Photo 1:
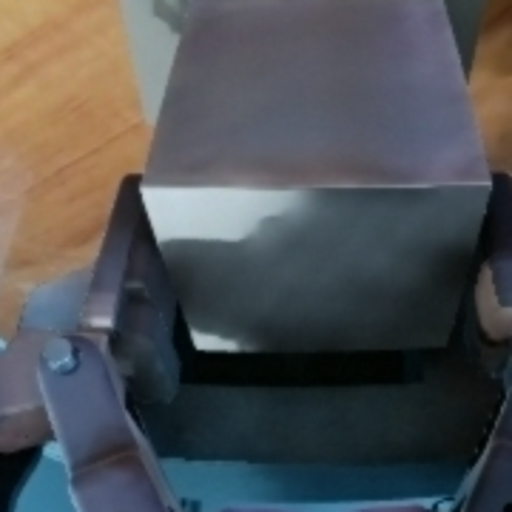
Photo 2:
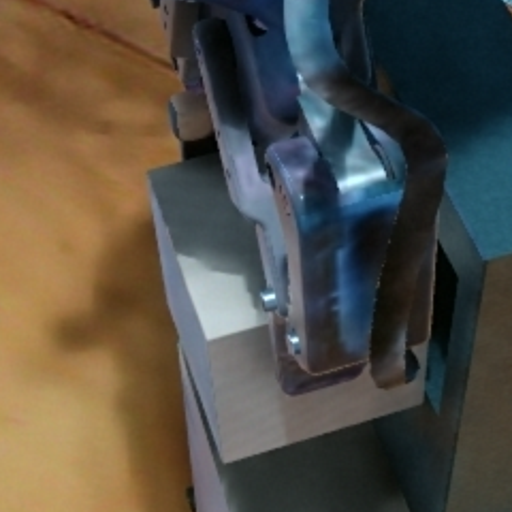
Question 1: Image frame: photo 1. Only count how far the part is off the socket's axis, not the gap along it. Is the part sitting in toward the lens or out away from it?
out
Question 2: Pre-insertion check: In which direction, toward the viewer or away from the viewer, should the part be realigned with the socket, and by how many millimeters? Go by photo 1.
Toward the viewer, 6.3 mm
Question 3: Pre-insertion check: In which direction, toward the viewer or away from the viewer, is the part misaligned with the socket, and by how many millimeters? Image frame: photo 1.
Away from the viewer, 6.3 mm
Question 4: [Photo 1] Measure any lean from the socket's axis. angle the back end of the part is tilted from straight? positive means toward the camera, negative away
-2°
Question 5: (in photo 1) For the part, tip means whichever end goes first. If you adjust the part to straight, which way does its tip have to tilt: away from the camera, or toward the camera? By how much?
Away from the camera, 2 degrees
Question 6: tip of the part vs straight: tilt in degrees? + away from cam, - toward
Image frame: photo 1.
-2°
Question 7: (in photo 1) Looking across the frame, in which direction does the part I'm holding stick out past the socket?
To the right.
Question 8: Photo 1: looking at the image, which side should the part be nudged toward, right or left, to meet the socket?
left
